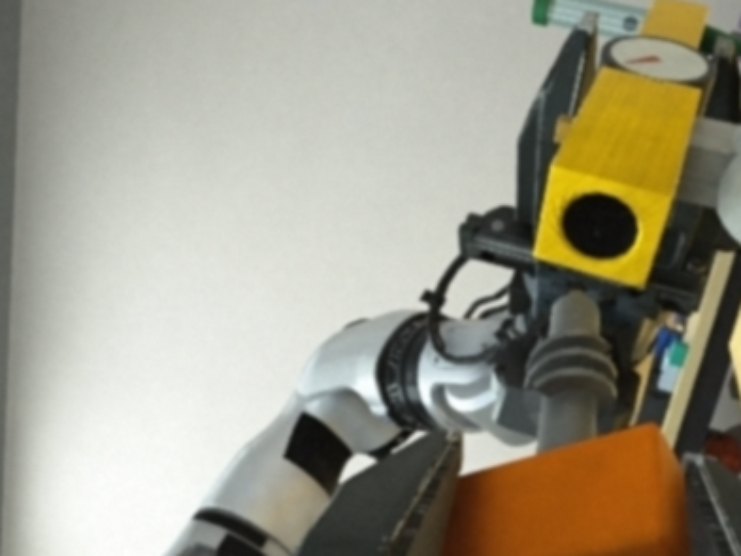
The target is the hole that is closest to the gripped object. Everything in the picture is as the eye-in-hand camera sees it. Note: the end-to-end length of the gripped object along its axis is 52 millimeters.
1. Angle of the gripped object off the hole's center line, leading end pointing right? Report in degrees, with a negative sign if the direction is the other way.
-8
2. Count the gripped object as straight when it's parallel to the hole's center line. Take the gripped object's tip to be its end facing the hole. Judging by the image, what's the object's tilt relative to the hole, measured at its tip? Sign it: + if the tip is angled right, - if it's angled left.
-8°
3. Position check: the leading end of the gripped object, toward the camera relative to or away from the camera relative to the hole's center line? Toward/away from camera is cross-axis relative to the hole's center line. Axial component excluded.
away
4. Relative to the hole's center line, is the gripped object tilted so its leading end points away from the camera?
yes
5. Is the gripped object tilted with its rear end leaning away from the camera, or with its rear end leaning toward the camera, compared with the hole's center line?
toward
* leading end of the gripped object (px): [576, 296]
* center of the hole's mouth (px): [598, 228]
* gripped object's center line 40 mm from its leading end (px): [561, 497]
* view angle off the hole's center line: 34°
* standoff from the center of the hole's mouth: 15.6 mm
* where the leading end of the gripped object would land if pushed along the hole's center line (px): [596, 240]
